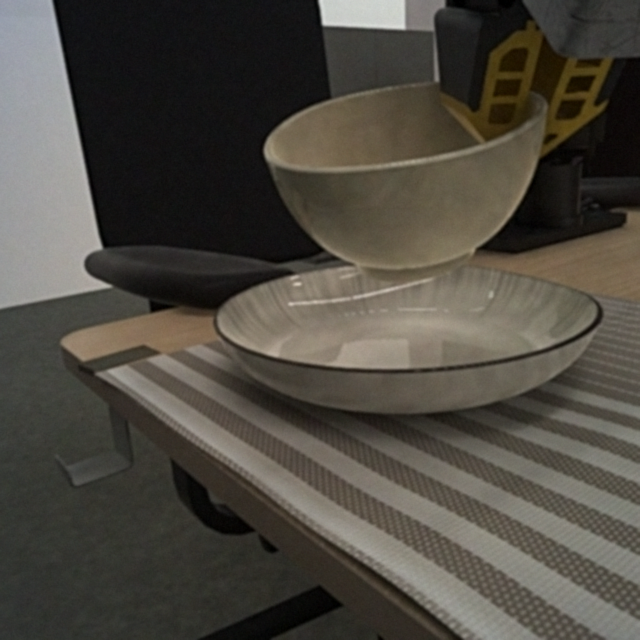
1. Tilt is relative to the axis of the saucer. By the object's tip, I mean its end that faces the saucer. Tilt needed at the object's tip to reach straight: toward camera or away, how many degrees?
Toward, 16°

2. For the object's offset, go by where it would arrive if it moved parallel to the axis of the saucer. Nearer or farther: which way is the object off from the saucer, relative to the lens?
Farther

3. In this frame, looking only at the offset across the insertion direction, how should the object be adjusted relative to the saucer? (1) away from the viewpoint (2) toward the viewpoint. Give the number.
2

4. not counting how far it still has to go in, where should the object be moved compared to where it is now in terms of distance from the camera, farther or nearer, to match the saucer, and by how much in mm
nearer, 7 mm

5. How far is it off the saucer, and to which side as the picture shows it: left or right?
7 mm to the right

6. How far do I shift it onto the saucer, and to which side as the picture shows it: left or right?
7 mm to the left

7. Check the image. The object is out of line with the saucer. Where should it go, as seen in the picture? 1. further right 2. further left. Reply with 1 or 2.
2

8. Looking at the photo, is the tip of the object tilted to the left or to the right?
To the right.
